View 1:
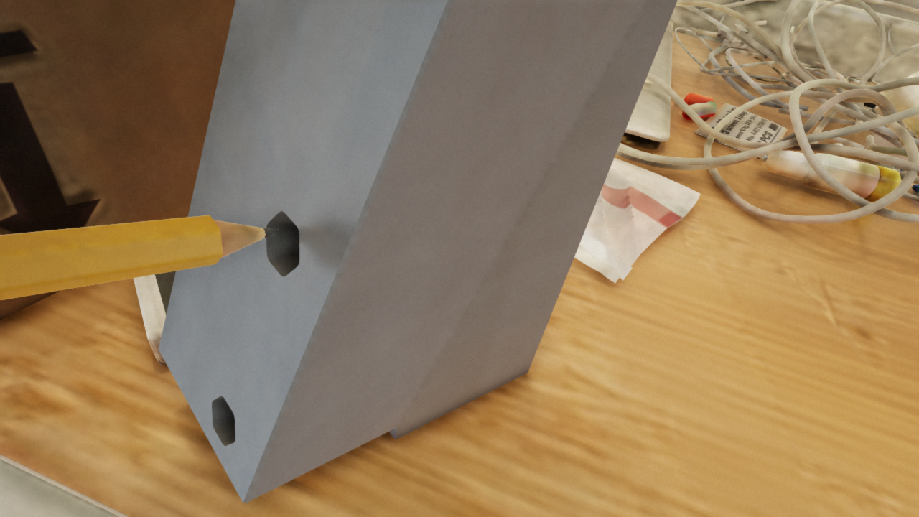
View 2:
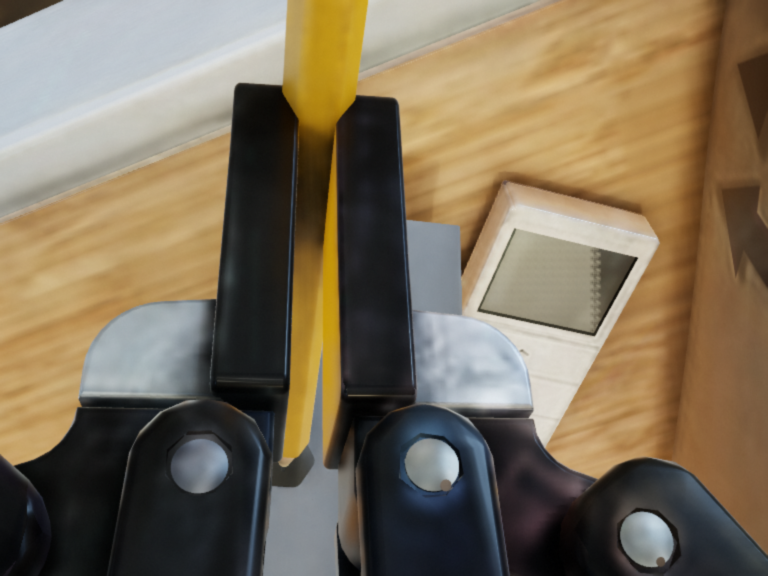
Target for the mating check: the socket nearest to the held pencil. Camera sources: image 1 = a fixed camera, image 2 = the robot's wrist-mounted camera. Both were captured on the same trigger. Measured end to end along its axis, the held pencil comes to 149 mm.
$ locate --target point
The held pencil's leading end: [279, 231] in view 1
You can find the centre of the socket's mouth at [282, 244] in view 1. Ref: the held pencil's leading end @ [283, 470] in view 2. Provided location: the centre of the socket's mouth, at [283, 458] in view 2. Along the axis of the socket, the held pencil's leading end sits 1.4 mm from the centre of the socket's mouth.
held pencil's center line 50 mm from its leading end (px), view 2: [299, 305]
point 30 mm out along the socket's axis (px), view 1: [85, 261]
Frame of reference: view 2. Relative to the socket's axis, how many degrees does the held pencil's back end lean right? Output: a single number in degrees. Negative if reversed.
0
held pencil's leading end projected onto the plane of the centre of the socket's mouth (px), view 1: [286, 230]
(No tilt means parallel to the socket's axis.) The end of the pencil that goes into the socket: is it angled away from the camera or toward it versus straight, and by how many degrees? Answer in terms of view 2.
Toward the camera, 4°
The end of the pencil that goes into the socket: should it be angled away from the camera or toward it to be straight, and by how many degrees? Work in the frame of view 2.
Away from the camera, 4°
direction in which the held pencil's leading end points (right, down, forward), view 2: [-0.13, 0.63, 0.77]
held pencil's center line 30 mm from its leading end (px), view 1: [74, 257]
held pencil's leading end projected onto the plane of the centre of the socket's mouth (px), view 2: [283, 473]
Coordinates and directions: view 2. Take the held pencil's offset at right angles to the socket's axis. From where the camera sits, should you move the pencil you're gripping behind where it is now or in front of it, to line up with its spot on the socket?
Behind
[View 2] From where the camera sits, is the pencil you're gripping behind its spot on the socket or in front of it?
In front
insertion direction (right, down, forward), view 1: [0.63, -0.10, 0.77]
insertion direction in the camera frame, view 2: [-0.13, 0.57, 0.81]
